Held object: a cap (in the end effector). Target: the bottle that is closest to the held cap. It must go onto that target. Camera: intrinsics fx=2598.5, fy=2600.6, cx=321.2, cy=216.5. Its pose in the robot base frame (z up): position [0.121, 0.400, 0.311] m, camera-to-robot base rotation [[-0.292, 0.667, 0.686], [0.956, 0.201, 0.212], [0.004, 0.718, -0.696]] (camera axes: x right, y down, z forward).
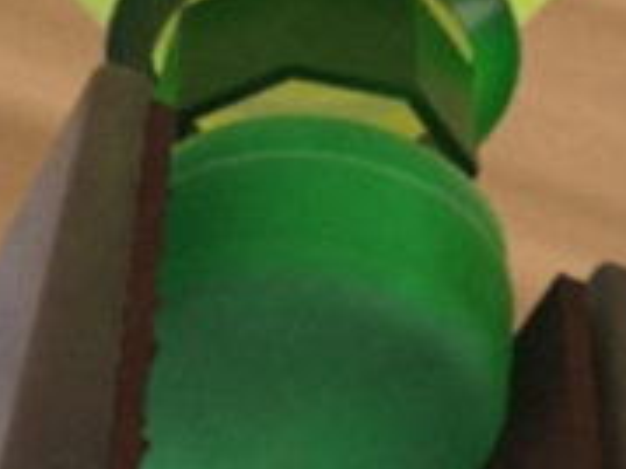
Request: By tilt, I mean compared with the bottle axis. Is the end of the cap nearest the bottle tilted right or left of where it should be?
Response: right

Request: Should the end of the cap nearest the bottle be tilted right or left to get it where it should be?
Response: left

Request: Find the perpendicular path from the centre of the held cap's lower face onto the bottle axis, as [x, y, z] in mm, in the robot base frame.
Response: [-1.9, -0.4, 0.0]

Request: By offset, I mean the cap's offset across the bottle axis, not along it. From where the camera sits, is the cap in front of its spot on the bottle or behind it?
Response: behind

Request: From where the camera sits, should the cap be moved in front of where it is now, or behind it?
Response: in front

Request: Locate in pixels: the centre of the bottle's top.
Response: (312, 186)

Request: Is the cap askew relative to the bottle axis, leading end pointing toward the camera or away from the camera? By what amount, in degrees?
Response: Toward, 1°

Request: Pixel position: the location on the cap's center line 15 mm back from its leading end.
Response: (294, 415)

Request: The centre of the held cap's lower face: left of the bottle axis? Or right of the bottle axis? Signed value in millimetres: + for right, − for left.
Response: -0.1

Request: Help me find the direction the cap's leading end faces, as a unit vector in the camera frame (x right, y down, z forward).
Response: [0.07, -0.72, 0.69]

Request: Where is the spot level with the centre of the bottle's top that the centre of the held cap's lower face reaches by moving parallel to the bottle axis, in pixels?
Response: (310, 204)

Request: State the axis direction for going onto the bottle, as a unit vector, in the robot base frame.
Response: [0.00, 0.00, -1.00]

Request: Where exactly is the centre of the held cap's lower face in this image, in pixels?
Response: (310, 256)

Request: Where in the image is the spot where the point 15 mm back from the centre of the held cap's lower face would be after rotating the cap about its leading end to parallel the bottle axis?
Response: (310, 413)

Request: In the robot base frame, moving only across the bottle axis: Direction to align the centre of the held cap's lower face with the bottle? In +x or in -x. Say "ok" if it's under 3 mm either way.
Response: ok
